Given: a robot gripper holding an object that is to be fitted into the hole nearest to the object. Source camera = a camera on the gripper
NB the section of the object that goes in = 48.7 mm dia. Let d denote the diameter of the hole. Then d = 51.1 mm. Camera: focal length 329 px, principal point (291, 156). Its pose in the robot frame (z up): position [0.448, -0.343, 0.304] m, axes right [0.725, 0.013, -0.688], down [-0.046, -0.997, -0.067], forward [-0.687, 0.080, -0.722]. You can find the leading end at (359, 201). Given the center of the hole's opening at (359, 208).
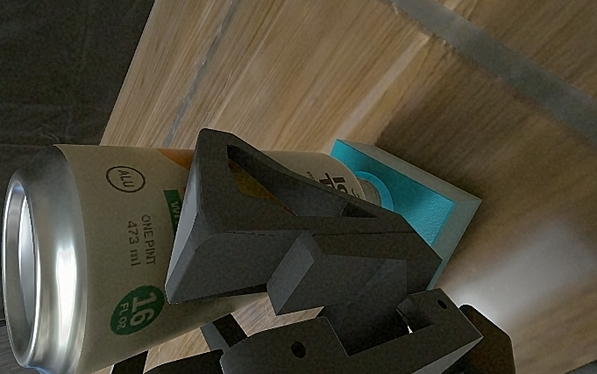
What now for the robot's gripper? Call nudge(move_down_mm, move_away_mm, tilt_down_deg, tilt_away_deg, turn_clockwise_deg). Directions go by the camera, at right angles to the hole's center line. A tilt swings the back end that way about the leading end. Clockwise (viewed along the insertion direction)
nudge(4.2, 2.8, -3, 1, 0)

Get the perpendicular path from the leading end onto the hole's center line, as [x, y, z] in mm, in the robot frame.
[-2.3, -4.5, 0.0]

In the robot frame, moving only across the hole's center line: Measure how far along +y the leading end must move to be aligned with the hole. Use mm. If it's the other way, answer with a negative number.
-4.5

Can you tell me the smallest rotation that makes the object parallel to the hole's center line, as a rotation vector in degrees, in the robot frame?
[-3, -2, 0]

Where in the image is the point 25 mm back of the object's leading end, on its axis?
(339, 205)

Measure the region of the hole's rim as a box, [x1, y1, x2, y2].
[329, 171, 393, 245]

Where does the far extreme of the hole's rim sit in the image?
(330, 210)

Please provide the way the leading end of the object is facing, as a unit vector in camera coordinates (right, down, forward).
[0.67, 0.01, 0.75]

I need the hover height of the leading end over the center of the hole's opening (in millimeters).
3.2

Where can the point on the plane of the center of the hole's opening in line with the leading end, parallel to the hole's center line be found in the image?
(362, 201)

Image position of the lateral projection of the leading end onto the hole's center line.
(356, 208)
